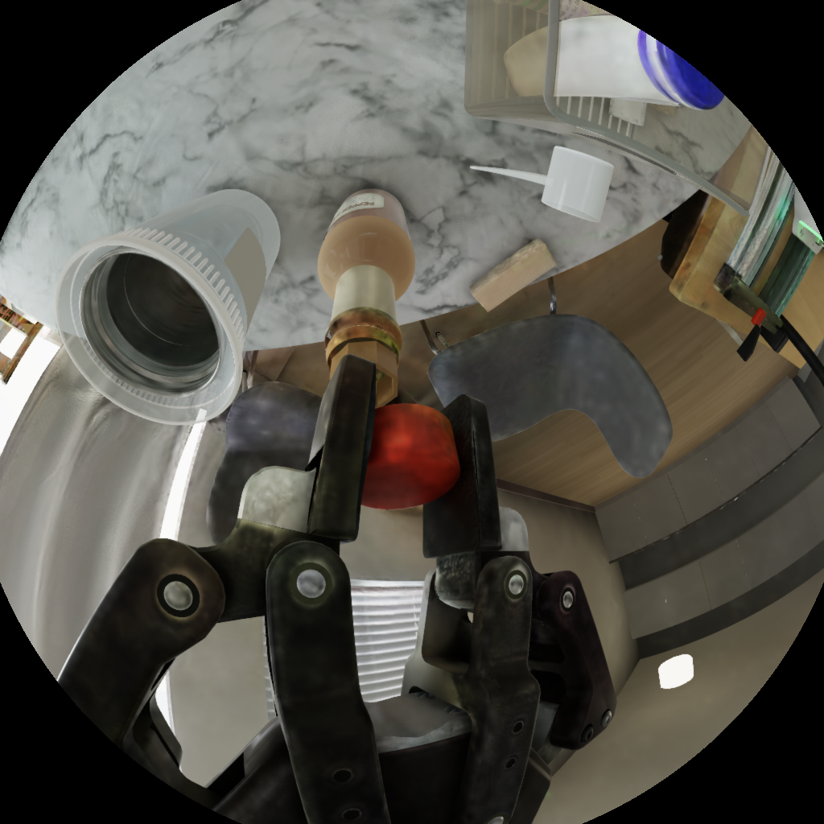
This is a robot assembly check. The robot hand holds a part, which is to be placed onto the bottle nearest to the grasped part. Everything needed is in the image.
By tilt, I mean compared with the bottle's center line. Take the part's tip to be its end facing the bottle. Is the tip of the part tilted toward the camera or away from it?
away

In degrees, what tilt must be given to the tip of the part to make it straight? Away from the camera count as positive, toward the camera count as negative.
-7°

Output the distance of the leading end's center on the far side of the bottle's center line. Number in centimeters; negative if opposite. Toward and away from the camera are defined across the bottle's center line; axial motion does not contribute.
-0.50

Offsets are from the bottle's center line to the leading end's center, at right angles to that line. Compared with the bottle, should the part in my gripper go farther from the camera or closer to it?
It should go farther from the camera.
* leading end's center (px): (398, 439)
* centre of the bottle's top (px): (364, 388)
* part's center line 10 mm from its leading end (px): (403, 473)
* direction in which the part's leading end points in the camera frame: [-0.14, -0.70, 0.70]
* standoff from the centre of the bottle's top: 2.14 cm
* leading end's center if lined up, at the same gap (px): (365, 451)
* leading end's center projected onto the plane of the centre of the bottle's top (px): (392, 375)
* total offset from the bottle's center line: 0.97 cm
